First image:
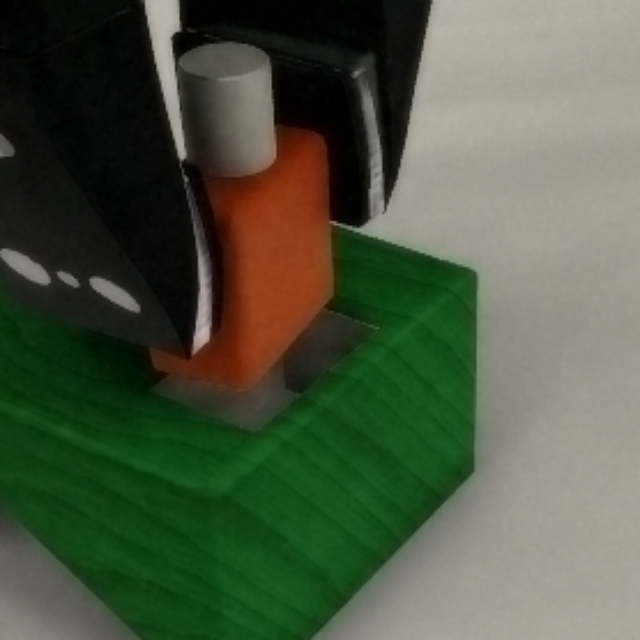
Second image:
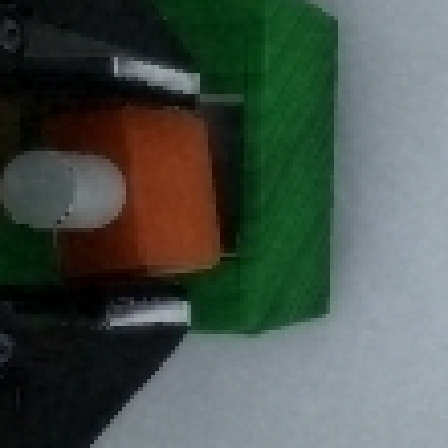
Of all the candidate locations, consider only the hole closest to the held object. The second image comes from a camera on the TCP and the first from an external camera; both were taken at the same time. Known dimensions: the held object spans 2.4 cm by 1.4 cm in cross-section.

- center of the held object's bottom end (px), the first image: (245, 338)
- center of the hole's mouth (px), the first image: (267, 353)
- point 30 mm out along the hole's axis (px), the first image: (251, 133)
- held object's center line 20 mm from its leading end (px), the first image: (234, 190)
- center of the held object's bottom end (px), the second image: (175, 195)
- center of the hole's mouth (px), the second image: (189, 173)
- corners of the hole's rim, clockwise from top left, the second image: (141, 89), (243, 91), (238, 259), (136, 255)
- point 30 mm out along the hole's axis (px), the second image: (86, 165)
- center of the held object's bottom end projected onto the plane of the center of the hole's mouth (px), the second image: (187, 195)
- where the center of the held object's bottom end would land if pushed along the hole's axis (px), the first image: (248, 366)
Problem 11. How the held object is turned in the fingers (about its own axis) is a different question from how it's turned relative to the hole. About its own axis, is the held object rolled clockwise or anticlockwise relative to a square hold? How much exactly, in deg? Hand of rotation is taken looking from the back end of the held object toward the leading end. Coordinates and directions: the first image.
10° anticlockwise
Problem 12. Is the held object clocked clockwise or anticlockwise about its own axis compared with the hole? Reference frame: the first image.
anticlockwise
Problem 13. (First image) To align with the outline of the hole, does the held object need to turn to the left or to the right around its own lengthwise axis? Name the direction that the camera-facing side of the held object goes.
left
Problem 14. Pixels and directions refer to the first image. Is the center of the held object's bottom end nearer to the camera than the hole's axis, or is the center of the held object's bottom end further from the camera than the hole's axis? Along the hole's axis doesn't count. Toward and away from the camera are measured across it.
nearer
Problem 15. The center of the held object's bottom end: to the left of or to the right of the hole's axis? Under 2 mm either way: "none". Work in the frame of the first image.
left
